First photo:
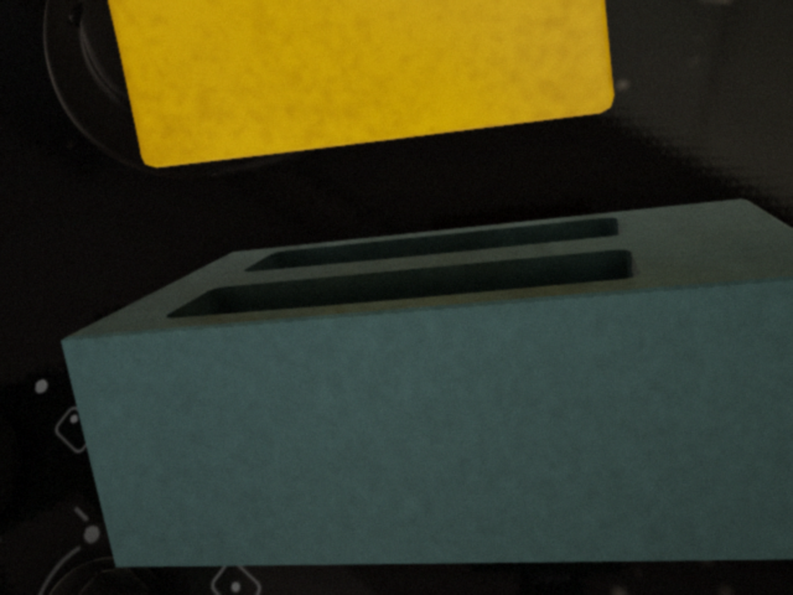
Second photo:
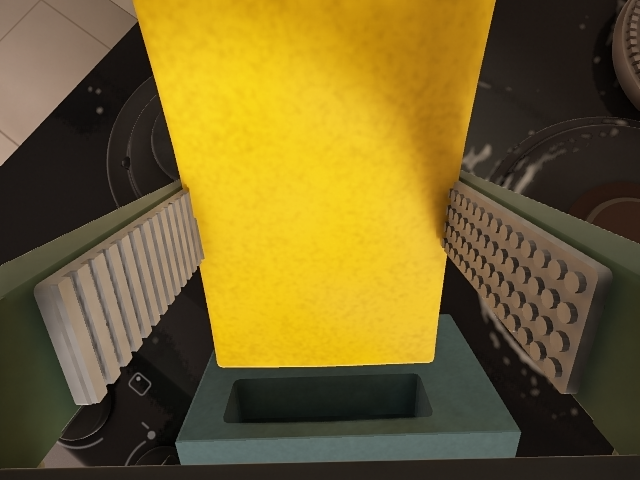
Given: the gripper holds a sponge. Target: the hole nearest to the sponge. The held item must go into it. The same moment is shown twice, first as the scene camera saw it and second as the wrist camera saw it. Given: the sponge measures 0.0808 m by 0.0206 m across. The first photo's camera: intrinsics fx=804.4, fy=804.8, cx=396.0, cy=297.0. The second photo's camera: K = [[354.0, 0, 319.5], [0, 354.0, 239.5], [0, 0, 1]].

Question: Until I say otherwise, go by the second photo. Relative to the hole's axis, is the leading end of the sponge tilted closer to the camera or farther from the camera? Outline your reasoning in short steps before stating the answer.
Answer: Leading end at (325, 348)
50 mm back along its center line: (321, 235)
If it were straight, that would be at (320, 228)
The difference has a component of 5.8 px closer to the camera
At about 1.07 px/mm, that's 5.8 / 1.07 = 5.4 mm
Its back end leans asin(5.4 / 50) = 6° that way, so its leading end points farther from the camera
Final answer: Farther

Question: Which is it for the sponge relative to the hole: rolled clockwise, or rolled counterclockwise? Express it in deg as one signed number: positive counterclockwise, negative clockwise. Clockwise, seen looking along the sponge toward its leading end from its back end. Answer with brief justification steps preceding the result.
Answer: Across its leading end, its midline runs from (223, 350) to (427, 345)
Matched to the hole, that would run from (223, 351) to (427, 345)
So it's rolled about 0°
Final answer: 0

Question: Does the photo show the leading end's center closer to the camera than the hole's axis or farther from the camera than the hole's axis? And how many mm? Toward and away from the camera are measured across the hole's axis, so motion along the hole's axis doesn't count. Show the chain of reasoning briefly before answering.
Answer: The second photo: leading end at (325, 348), hole at (327, 397)
The first photo: leading end at (373, 134), hole at (397, 283)
Let g be the gap along the axis, d the offset away from the second photo's camera, and s the offset to the right in the second photo
s ≈ -0.1 mm
In the second photo it looks 17.6 mm out along the axis: 0.69 g + 0.72 d = 17.6
In the first photo it looks 26.3 mm out along the axis: 0.98 g + 0.21 d - 0.05 s = 26.3
Solving: g = 27.2 mm, d = -1.6 mm
Final answer: Closer, 1.6 mm

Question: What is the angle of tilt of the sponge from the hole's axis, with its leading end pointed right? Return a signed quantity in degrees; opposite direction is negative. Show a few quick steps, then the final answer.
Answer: Leading end at (325, 348)
50 mm back along its center line: (321, 235)
If it were straight, that would be at (320, 228)
The difference has a component of 1.1 px right
At about 3.01 px/mm, that's 1.1 / 3.01 = 0.4 mm
Its back end leans asin(0.4 / 50) = 0° that way
Final answer: 0
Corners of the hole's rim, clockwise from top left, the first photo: (158, 320), (213, 287), (629, 248), (642, 278)
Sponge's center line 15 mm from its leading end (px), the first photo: (359, 45)
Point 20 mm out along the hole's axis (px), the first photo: (382, 175)
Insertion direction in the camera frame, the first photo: [0.14, 0.96, 0.23]
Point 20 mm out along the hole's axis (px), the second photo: (325, 359)
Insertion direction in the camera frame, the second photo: [0.04, 0.93, 0.38]
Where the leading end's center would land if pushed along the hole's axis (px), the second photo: (327, 400)
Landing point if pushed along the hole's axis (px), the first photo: (395, 286)

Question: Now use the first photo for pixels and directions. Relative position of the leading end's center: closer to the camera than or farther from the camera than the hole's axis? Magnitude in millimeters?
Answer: Closer, 1.9 mm

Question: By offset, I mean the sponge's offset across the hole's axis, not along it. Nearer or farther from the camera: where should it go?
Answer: farther
